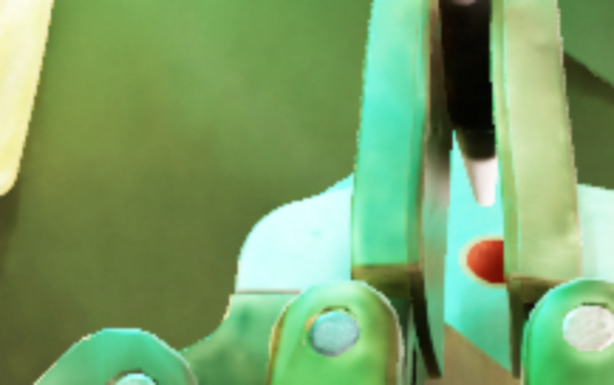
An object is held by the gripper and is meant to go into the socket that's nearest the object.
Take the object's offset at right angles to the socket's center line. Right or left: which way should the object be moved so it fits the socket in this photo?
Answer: right

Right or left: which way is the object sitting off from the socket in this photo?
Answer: left

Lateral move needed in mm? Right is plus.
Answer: 1 mm

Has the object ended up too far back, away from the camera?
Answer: Yes
